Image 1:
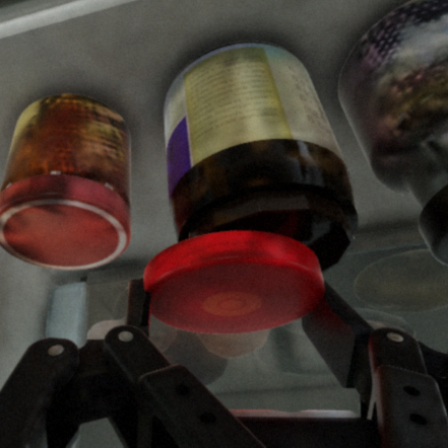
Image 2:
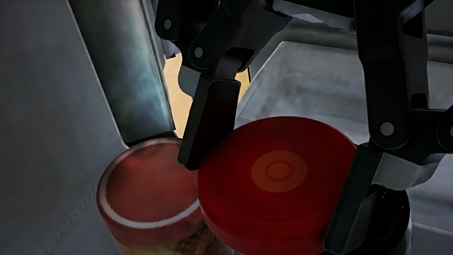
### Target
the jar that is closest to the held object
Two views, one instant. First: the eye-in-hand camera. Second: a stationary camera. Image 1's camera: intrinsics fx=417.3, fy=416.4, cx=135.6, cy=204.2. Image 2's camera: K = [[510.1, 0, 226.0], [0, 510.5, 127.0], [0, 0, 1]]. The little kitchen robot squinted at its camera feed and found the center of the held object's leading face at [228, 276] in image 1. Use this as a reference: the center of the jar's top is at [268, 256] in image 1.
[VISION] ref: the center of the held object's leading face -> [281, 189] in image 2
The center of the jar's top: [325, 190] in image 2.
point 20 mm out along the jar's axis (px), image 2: [324, 154]
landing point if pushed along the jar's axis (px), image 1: [227, 270]
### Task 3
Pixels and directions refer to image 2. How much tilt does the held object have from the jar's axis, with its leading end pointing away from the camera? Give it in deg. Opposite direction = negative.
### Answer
-1
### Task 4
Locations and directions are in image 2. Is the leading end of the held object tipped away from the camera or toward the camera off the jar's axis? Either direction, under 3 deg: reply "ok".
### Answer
ok
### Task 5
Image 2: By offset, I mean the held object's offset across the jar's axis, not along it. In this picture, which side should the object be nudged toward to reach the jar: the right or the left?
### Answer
It should be nudged toward the right.
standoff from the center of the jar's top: 2.6 mm
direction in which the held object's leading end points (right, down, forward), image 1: [0.02, -0.80, 0.60]
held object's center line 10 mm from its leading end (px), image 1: [231, 301]
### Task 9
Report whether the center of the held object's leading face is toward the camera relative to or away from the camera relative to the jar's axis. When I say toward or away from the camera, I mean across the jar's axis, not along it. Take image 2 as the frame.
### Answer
toward
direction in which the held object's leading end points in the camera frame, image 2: [0.16, 0.73, 0.67]
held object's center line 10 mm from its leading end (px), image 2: [279, 172]
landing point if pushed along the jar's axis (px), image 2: [281, 193]
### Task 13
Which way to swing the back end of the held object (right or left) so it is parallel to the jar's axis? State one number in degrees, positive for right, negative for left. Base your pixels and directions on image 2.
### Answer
1
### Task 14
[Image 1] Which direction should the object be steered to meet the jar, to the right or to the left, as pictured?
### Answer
It should be steered to the right.
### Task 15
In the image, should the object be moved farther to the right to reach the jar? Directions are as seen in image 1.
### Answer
Yes
